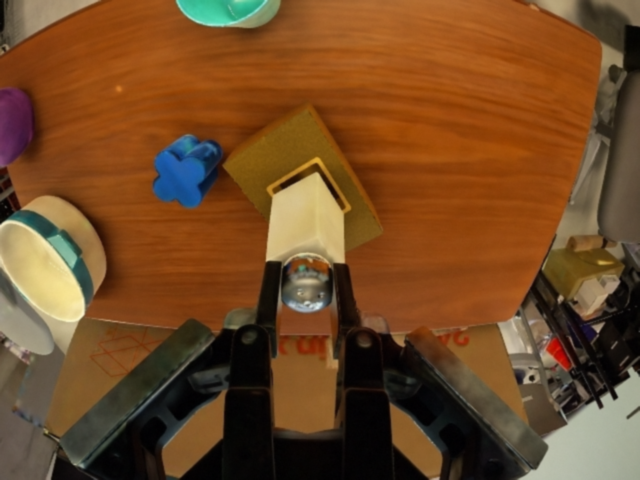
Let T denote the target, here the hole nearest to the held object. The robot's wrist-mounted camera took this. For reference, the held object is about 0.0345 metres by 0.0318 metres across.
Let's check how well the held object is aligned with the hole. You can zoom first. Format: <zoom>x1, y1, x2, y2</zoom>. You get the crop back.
<zoom>210, 100, 420, 310</zoom>
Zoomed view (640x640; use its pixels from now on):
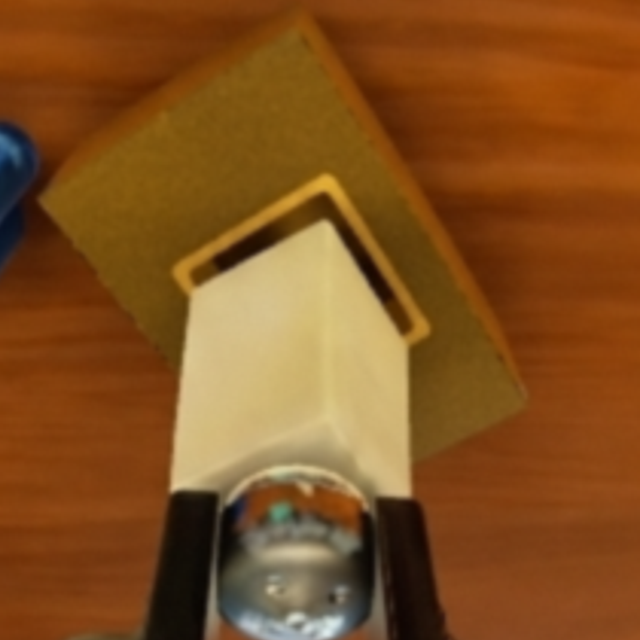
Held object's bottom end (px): (301, 317)
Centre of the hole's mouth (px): (303, 300)
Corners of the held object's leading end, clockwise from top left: (188, 288), (327, 214), (409, 347), (278, 409)
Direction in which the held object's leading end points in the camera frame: [-0.02, -0.61, 0.79]
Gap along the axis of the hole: 2.2 mm
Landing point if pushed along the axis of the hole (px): (301, 313)
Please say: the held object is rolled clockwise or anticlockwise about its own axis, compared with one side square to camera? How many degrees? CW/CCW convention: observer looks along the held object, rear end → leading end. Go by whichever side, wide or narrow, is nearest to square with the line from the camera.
Anticlockwise, 32°
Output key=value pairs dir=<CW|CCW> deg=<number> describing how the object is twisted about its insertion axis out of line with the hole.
dir=CW deg=2
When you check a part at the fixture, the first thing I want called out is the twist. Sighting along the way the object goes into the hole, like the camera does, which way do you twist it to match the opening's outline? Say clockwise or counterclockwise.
counterclockwise
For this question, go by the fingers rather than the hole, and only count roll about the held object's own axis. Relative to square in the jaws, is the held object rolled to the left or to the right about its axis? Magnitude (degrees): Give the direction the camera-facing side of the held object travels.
Left, 34°
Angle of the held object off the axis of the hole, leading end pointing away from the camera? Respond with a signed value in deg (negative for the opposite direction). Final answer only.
-4
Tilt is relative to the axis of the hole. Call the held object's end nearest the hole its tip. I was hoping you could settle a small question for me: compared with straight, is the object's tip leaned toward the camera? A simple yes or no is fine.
Yes
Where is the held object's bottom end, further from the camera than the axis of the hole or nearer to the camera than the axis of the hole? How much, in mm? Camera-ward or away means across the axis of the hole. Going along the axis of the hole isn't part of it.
Further, 2.8 mm
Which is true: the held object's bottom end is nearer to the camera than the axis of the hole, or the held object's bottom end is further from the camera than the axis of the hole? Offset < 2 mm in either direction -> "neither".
Further
